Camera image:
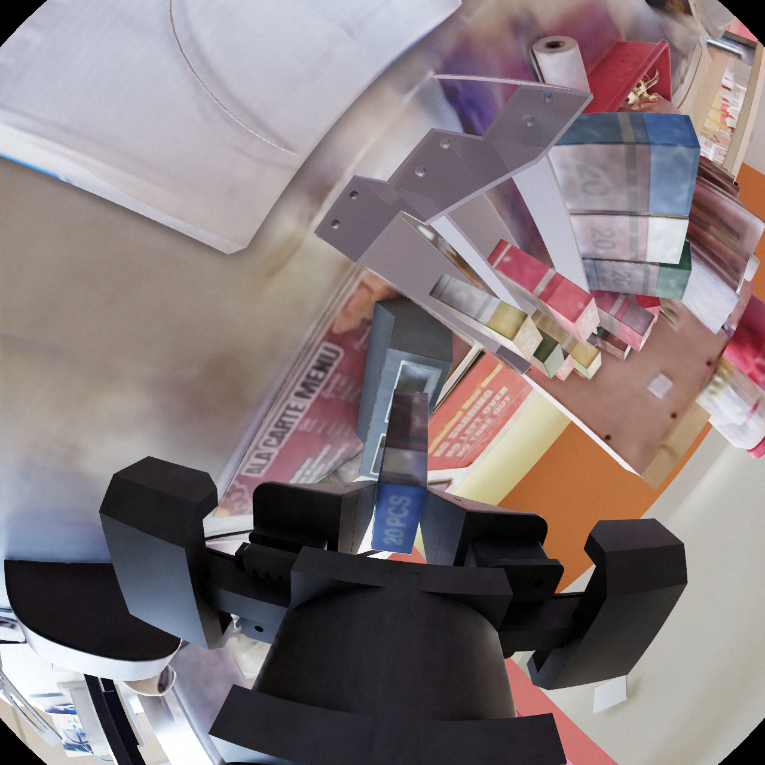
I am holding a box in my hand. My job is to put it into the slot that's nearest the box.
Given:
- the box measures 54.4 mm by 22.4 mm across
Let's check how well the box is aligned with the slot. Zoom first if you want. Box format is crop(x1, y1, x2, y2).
crop(260, 270, 570, 580)
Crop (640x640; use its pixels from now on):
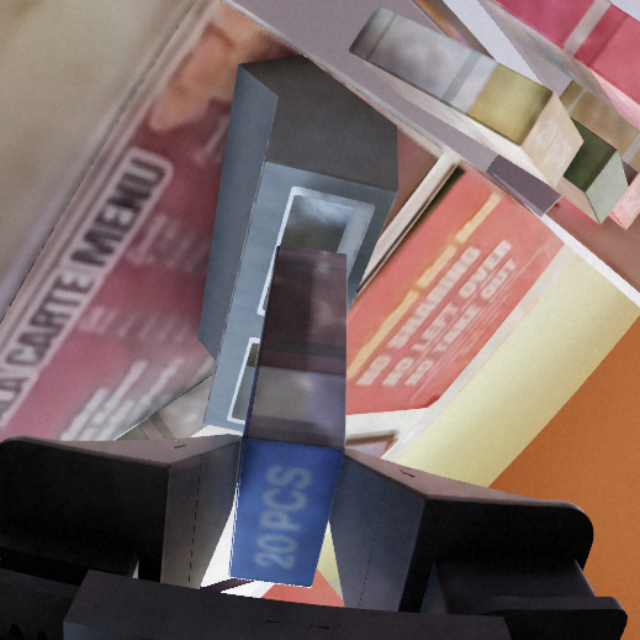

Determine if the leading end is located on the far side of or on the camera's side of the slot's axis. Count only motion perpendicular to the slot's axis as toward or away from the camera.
Far side

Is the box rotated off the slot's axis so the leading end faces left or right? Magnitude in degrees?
1° left

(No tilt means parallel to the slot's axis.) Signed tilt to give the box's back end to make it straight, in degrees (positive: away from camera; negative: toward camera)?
+14°

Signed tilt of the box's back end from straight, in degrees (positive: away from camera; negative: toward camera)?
-14°

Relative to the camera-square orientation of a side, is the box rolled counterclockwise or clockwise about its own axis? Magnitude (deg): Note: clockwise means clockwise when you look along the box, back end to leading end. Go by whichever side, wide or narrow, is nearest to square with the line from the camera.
2° clockwise

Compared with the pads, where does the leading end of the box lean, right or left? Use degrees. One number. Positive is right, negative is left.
0

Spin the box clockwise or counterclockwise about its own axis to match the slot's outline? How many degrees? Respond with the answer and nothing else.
7° clockwise

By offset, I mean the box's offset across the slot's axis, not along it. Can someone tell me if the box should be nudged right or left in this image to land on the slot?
It should be nudged right.
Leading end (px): (302, 320)
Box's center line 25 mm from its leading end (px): (297, 367)
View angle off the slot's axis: 45°
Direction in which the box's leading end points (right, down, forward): [0.11, -0.46, 0.88]
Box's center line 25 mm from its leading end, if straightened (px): (294, 381)
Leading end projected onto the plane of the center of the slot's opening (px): (306, 281)
